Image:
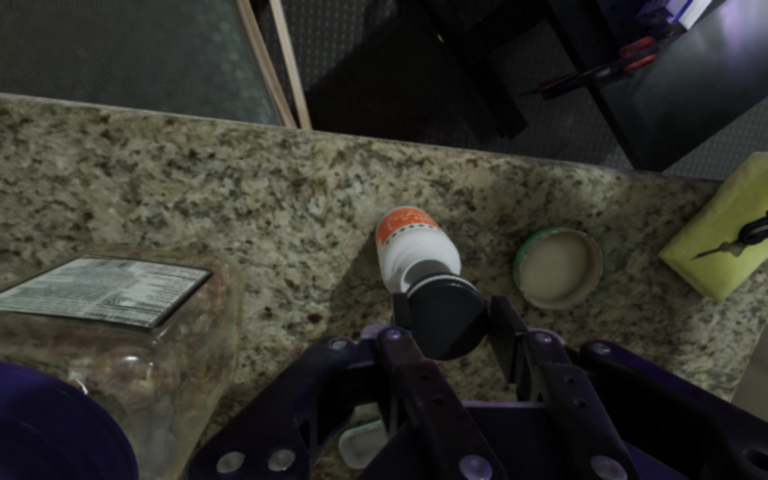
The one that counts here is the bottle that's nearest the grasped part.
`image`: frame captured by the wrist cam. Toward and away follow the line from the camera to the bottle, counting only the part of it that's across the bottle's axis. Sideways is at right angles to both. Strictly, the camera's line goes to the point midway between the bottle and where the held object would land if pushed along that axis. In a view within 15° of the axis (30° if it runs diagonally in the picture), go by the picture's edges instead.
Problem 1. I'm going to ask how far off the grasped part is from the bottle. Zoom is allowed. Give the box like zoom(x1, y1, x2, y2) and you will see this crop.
zoom(370, 200, 530, 360)
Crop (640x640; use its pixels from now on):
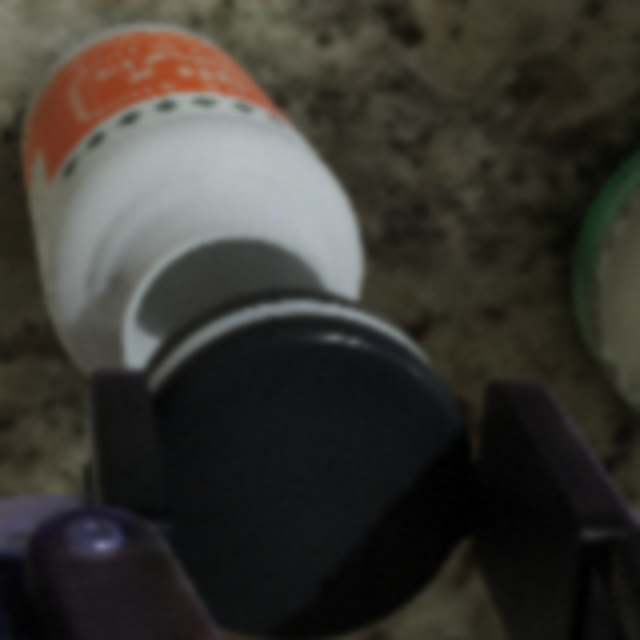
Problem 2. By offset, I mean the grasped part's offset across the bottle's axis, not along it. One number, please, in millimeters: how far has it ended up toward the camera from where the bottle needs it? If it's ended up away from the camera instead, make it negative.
-1.9 mm
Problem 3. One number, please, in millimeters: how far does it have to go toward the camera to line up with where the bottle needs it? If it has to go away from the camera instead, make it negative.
+1.9 mm
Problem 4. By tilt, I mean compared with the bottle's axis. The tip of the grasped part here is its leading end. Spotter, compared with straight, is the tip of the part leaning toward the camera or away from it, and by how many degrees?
Away from the camera, 4°
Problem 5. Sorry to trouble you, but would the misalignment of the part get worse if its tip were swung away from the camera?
Yes
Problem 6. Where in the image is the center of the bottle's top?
(233, 334)
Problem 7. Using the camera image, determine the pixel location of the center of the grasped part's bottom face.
(281, 441)
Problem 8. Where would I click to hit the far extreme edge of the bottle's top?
(276, 425)
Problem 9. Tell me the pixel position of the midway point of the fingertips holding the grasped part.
(298, 449)
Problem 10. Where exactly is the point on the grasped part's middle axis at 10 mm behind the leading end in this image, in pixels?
(297, 477)
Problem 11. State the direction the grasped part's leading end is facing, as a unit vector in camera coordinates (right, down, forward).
[-0.03, -0.23, 0.97]
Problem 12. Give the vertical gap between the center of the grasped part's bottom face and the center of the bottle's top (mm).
28.8 mm
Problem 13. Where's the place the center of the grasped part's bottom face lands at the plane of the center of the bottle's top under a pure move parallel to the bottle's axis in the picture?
(237, 346)
